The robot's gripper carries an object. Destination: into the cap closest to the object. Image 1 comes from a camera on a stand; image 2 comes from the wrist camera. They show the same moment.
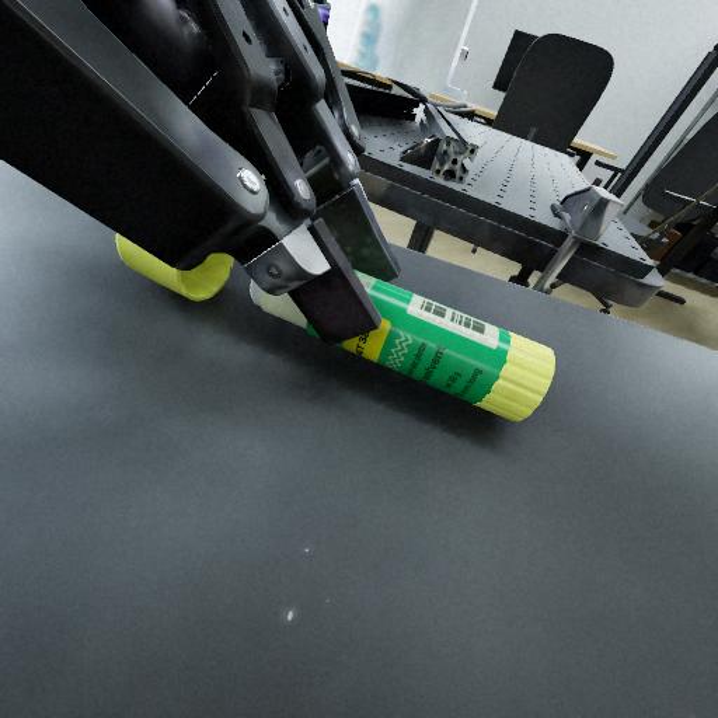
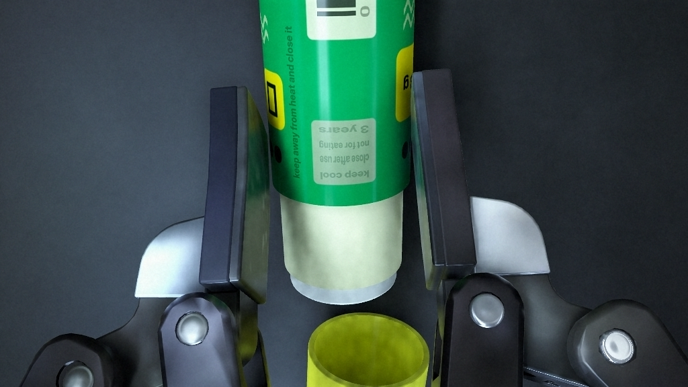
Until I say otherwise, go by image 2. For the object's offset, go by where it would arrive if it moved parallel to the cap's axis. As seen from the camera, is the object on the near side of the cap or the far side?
near
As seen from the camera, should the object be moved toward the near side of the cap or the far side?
far
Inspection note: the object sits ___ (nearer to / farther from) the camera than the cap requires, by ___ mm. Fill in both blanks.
Nearer to, 2.6 mm
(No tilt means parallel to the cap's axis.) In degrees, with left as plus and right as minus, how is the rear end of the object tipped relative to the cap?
+5°
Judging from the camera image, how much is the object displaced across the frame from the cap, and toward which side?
7.6 mm toward the left
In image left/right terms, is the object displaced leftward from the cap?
Yes
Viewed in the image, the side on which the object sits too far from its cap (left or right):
Left
